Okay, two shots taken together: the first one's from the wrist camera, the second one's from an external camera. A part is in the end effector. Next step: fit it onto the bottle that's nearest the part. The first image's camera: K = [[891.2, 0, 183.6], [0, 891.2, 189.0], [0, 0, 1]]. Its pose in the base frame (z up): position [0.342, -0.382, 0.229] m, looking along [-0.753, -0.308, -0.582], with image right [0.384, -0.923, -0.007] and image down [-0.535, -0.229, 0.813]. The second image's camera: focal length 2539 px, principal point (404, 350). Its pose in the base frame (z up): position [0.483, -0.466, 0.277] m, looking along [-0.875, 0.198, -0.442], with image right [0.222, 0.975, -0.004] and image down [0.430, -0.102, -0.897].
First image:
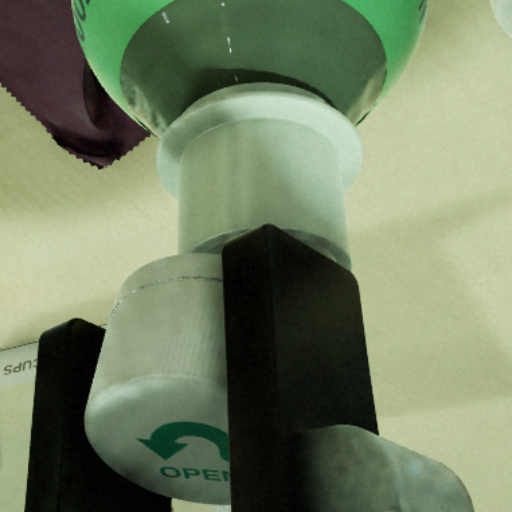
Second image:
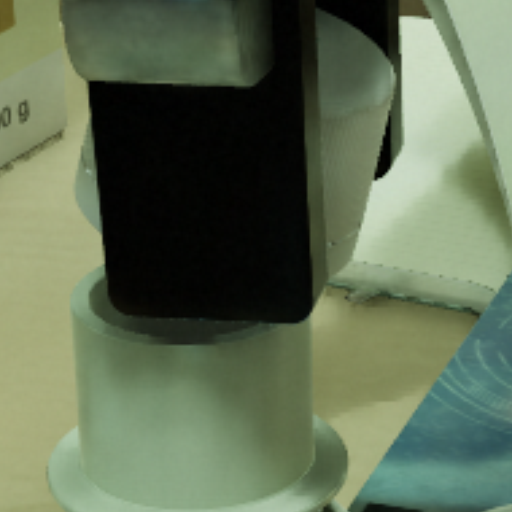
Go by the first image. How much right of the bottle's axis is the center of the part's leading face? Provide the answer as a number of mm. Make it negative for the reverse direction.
-7.1
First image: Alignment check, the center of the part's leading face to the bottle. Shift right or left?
Right
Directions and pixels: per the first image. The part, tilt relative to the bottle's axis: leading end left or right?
Right
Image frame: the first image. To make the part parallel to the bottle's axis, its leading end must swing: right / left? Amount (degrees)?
Left, 9°
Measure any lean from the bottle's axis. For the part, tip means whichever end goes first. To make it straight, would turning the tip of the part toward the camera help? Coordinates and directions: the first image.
Yes
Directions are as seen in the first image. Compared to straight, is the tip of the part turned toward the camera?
No
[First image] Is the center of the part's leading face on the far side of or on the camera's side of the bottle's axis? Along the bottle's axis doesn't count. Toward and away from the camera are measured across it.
Far side
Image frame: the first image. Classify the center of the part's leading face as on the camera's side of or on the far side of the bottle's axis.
Far side
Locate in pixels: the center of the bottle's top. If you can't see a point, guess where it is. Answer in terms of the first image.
(264, 275)
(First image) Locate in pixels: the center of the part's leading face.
(217, 324)
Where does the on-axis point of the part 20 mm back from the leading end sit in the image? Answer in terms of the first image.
(193, 444)
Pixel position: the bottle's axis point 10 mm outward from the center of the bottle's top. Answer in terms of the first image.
(267, 338)
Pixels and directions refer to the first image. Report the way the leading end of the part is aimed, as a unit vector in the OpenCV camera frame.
[0.18, -0.67, 0.72]
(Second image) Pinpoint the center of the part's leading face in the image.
(215, 215)
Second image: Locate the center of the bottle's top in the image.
(190, 292)
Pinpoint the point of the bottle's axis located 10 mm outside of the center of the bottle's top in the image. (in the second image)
(186, 204)
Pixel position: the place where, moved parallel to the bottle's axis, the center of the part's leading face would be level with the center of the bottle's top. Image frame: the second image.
(217, 259)
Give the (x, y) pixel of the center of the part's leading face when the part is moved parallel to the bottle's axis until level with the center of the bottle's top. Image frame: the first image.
(216, 294)
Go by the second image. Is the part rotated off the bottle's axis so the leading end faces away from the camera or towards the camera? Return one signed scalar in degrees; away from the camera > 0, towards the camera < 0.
5
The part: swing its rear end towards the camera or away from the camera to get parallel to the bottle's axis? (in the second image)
Away
